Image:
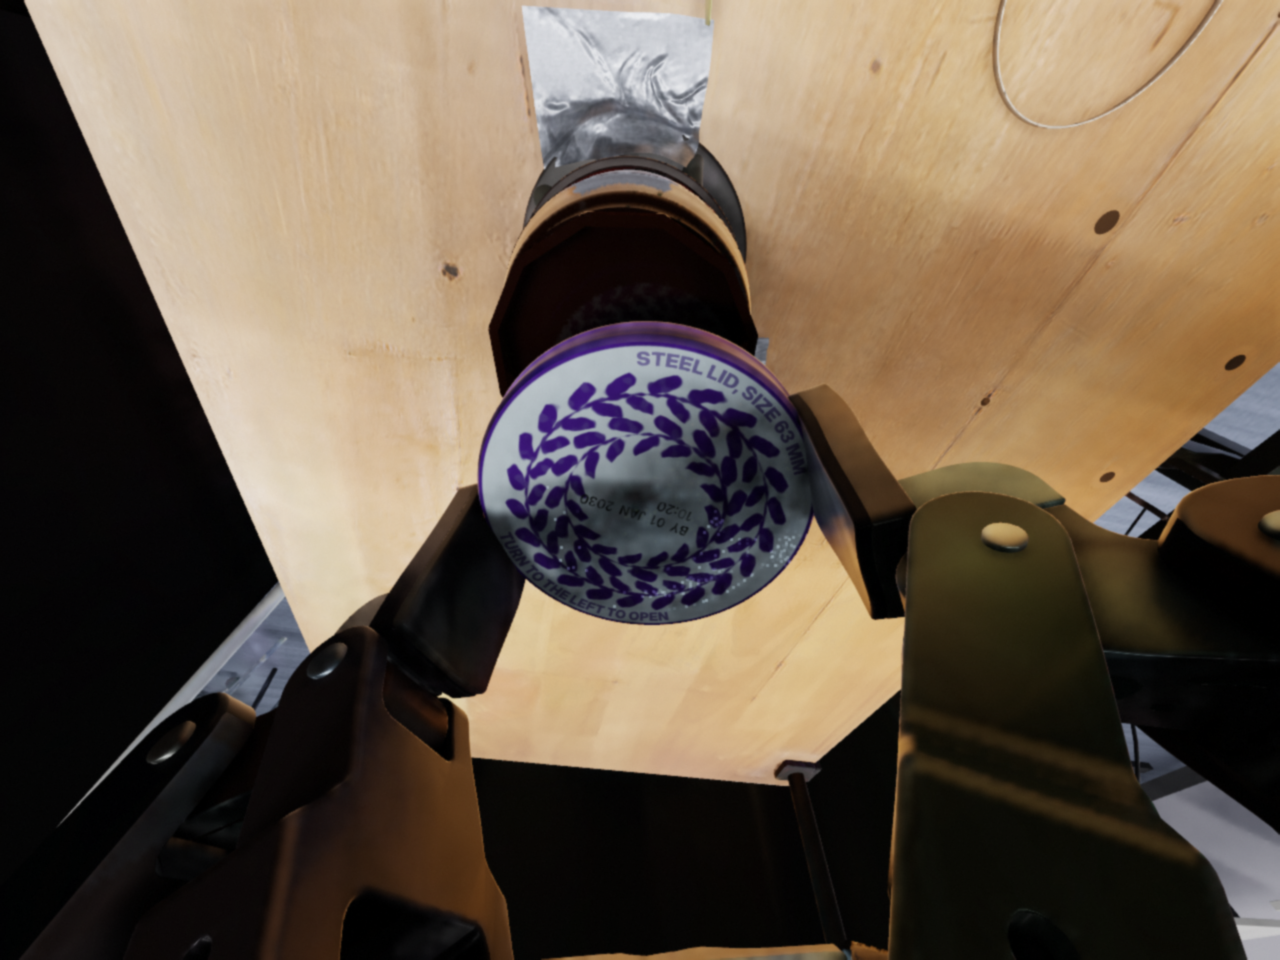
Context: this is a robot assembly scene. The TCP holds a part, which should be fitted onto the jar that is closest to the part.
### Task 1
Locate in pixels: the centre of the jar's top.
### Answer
(623, 366)

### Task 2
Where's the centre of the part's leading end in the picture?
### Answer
(646, 486)

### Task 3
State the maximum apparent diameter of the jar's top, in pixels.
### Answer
269 px

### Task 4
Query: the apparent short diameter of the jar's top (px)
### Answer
259 px

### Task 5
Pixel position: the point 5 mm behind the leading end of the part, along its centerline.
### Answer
(645, 499)

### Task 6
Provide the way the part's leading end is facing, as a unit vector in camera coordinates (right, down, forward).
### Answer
[0.05, -0.51, 0.86]

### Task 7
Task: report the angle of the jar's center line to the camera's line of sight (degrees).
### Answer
21°

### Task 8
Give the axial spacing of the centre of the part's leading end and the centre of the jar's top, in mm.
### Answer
21.2 mm

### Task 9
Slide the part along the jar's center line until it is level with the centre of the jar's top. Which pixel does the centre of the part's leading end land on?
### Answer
(645, 435)

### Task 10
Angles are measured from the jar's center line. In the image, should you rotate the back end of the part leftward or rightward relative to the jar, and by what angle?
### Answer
Rightward, 3°

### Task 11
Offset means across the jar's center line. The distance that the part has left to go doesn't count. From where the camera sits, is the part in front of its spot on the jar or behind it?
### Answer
behind

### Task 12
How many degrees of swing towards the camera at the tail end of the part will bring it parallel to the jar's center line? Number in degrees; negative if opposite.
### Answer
-6
